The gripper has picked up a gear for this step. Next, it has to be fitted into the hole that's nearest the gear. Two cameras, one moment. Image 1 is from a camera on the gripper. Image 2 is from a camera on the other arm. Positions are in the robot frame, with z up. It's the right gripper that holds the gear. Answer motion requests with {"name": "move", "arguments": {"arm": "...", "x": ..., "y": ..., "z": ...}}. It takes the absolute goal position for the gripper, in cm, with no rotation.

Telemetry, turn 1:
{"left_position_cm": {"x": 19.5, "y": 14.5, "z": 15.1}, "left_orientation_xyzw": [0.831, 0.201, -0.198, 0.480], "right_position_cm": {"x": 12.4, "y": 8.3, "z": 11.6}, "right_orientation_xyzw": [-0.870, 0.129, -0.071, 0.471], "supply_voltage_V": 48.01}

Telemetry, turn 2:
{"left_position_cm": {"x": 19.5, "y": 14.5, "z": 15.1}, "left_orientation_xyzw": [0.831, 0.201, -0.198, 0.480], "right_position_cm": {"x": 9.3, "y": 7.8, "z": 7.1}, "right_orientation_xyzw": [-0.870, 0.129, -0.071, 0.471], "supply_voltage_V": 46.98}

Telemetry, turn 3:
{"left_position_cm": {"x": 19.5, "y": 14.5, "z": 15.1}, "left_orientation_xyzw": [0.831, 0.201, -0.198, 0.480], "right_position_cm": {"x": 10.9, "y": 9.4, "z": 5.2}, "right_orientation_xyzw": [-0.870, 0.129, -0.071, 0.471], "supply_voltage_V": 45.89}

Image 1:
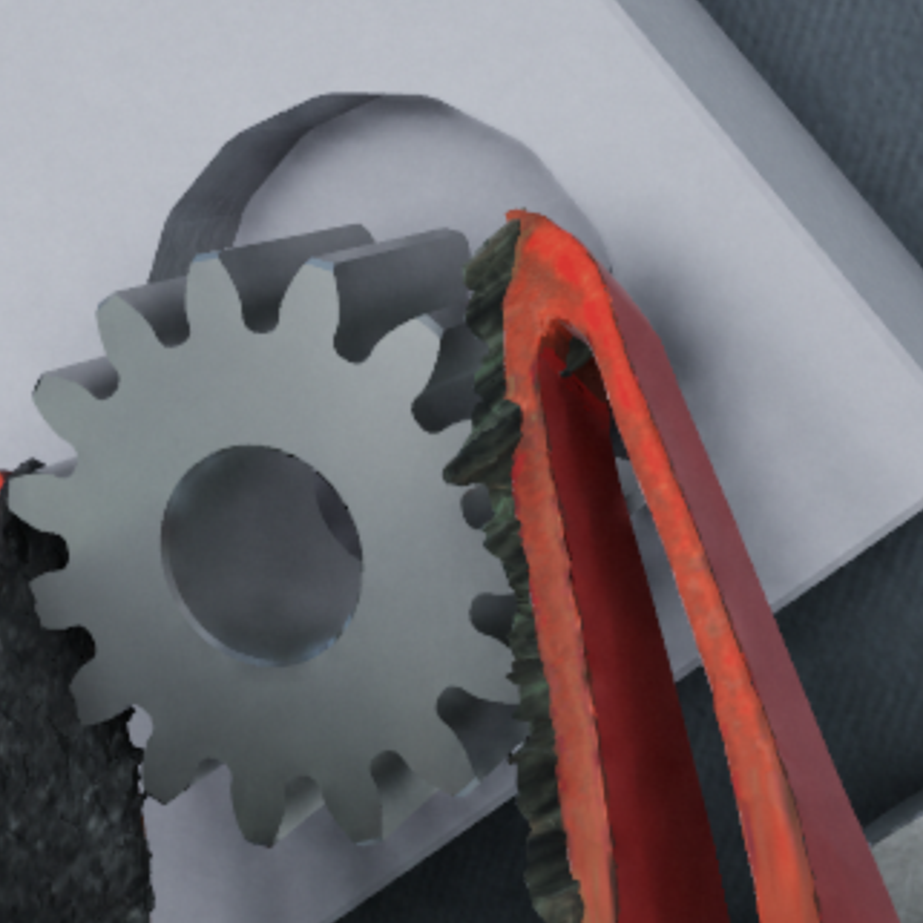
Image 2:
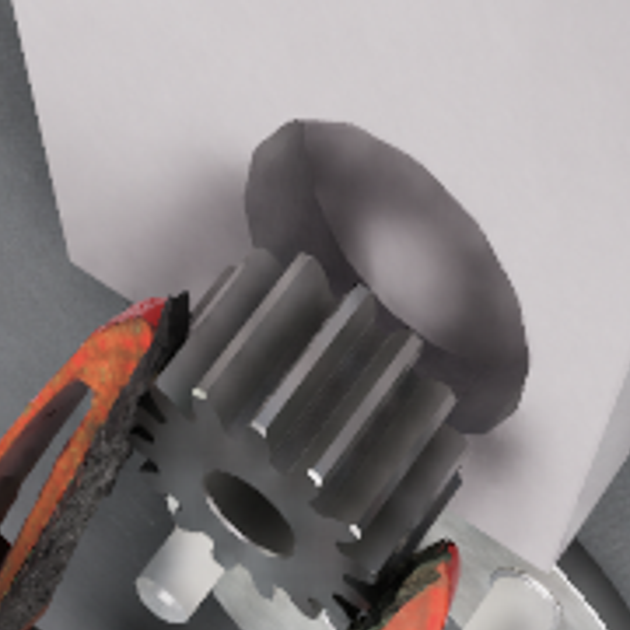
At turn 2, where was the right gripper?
{"x": 9.3, "y": 7.8, "z": 7.1}
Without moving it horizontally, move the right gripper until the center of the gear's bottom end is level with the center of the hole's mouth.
{"name": "move", "arguments": {"arm": "right", "x": 10.9, "y": 9.4, "z": 4.4}}
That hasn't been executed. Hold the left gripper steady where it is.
{"name": "move", "arguments": {"arm": "left", "x": 19.5, "y": 14.5, "z": 15.1}}
